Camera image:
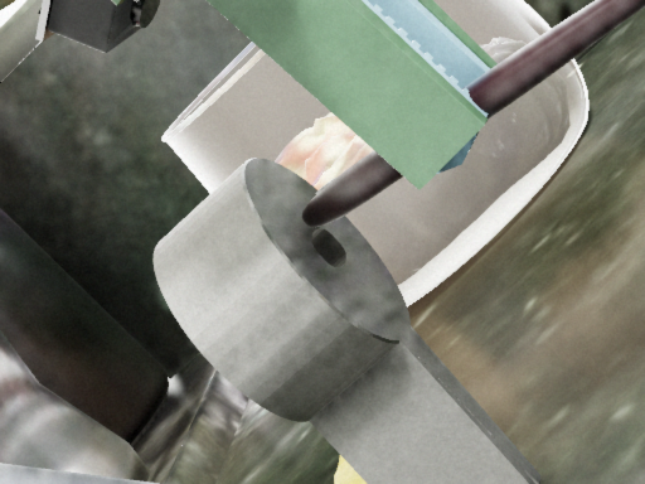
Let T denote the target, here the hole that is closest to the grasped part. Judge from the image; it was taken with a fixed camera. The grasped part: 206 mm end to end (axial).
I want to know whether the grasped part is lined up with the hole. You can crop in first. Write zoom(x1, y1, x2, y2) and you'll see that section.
zoom(190, 140, 370, 320)
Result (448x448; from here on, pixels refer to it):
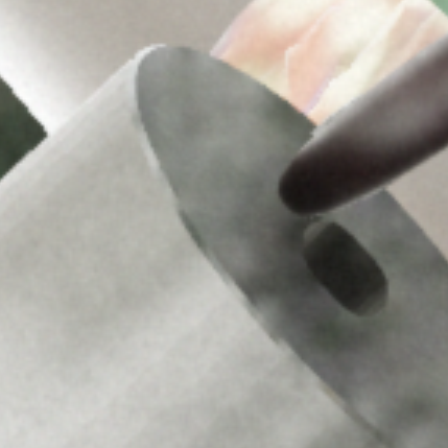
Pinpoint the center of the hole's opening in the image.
(345, 268)
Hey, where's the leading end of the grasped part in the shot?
(293, 195)
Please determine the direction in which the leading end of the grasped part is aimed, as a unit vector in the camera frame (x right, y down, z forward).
[-0.72, 0.48, 0.50]
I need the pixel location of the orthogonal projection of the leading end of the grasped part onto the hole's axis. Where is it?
(357, 257)
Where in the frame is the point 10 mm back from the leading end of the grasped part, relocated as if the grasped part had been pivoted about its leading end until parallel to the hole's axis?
(364, 131)
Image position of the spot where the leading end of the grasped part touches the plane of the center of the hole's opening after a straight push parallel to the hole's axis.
(282, 205)
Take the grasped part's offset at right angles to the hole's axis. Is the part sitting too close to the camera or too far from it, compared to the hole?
Too close
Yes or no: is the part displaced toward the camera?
Yes
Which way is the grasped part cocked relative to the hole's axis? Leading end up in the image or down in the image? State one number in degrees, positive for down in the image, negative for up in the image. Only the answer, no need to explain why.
-7
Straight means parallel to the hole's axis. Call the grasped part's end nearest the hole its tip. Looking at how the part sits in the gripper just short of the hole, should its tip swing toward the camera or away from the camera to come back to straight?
Its tip should swing 13° toward the camera.
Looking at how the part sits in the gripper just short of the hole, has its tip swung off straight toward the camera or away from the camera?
Its tip has swung 13° away from the camera.
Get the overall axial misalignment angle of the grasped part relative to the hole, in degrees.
15
